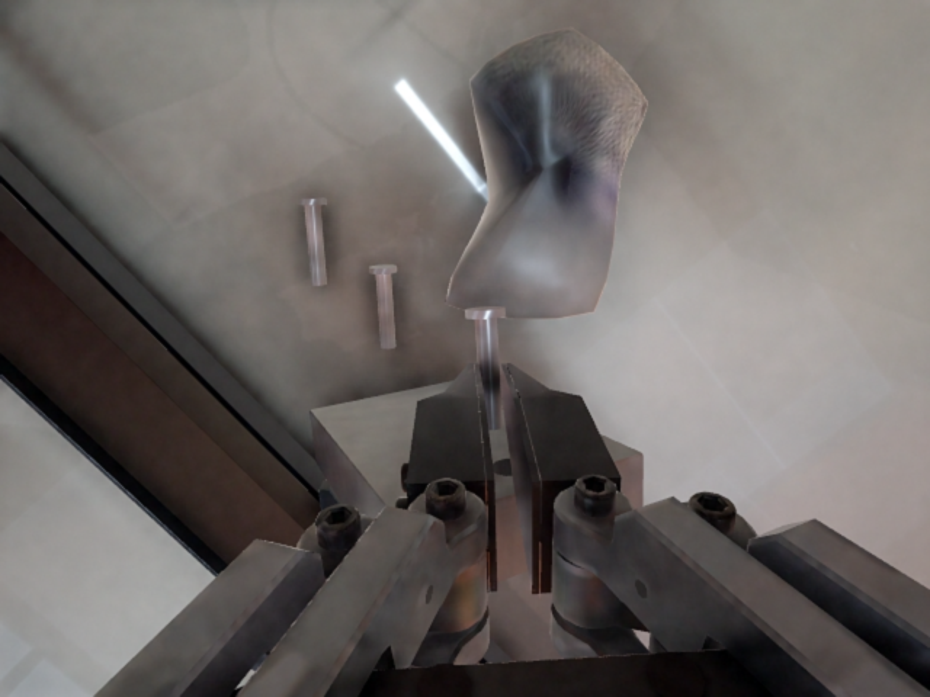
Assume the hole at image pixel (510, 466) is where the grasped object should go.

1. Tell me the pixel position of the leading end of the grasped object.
(492,426)
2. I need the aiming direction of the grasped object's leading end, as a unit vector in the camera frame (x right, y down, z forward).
[0.07, 0.98, 0.16]
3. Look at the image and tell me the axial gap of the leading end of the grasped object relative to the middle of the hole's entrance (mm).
6.7 mm
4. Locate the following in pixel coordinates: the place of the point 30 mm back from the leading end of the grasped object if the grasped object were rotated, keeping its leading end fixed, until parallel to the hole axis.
(485,309)
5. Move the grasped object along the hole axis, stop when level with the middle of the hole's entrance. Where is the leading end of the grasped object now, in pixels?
(494,451)
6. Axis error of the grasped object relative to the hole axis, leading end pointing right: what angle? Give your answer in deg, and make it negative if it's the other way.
0
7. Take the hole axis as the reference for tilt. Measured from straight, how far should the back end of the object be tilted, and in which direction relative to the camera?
3°, toward the camera
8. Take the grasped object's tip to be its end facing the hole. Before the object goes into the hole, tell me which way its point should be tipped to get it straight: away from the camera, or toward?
Away
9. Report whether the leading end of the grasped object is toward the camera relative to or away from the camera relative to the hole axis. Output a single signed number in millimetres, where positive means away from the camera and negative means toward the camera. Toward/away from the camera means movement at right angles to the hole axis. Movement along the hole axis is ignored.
+9.5
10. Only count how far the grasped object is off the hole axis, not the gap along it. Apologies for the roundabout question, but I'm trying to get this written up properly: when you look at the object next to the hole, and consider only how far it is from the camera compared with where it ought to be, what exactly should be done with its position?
Move it closer to the camera
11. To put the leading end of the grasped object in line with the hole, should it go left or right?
right
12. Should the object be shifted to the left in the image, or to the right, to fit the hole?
It should be shifted to the right.
